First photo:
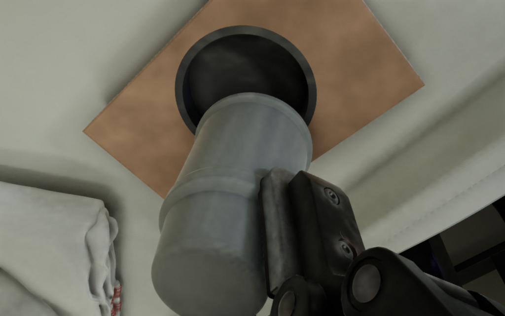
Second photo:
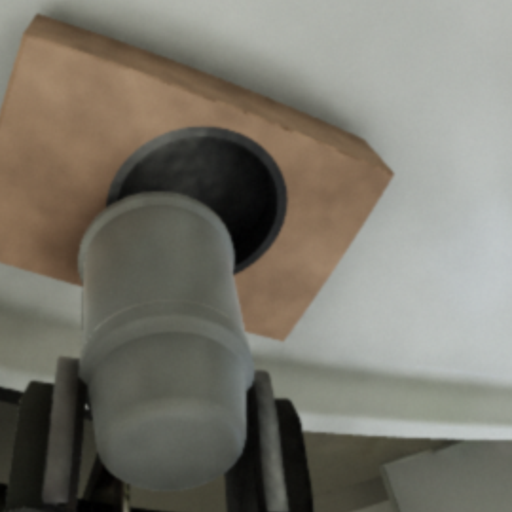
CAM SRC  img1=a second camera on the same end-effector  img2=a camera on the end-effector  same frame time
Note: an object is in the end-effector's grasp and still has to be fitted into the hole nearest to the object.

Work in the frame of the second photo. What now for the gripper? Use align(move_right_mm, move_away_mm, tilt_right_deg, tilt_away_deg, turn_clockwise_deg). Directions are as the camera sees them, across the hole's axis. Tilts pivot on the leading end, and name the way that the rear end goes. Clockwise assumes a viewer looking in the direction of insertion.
align(14.4, -8.5, 0, 4, 0)
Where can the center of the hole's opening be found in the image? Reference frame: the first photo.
(244,97)
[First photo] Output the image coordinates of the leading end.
(253,146)
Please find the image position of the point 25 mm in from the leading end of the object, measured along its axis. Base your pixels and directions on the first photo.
(242,182)
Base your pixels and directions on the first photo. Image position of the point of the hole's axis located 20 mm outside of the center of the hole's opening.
(238,121)
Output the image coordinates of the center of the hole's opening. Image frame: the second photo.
(198,211)
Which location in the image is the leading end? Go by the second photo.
(156,259)
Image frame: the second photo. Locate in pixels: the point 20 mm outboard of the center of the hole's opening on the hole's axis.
(207,250)
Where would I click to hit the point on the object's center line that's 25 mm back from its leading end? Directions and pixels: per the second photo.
(161,312)
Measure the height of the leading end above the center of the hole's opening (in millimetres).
9
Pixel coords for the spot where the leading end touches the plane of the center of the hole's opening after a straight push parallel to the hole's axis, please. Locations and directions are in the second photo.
(154,242)
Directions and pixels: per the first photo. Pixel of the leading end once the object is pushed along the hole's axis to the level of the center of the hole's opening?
(255,135)
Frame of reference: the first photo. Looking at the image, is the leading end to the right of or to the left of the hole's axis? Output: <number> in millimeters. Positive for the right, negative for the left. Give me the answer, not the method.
7
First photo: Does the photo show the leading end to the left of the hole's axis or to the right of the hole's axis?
right
